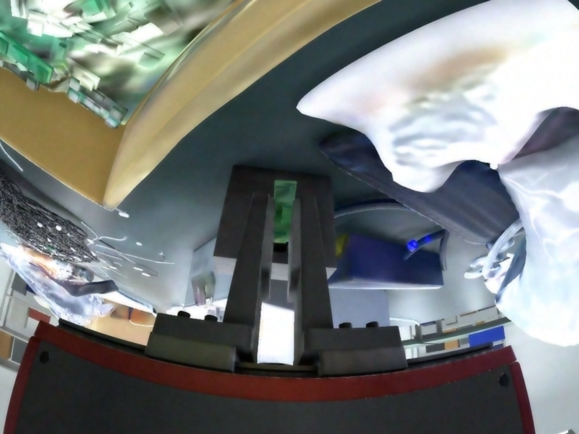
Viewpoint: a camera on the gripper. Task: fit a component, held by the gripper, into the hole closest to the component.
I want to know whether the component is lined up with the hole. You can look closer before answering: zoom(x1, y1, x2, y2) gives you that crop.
zoom(240, 190, 340, 290)
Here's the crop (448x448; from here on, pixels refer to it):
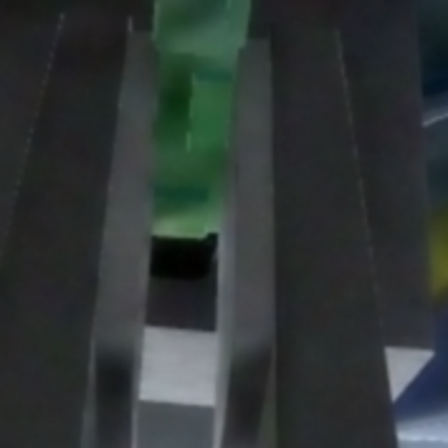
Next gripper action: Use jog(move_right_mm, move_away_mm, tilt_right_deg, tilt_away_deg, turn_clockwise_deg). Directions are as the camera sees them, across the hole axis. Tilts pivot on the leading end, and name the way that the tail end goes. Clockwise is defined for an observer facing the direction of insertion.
jog(-0.4, 3.3, 6, -8, 0)
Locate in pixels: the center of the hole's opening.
(175, 259)
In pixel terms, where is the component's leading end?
(184, 233)
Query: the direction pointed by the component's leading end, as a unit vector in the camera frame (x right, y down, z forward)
[-0.07, 0.66, 0.75]
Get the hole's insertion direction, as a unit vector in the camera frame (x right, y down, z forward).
[-0.14, 0.53, 0.84]
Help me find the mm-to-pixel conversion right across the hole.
7.9
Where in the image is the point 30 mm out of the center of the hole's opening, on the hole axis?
(204, 137)
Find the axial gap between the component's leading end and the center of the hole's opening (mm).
14 mm
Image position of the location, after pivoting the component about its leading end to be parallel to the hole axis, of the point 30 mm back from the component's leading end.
(220, 88)
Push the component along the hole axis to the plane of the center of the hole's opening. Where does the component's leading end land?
(172, 283)
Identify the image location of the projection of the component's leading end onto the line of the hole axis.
(187, 207)
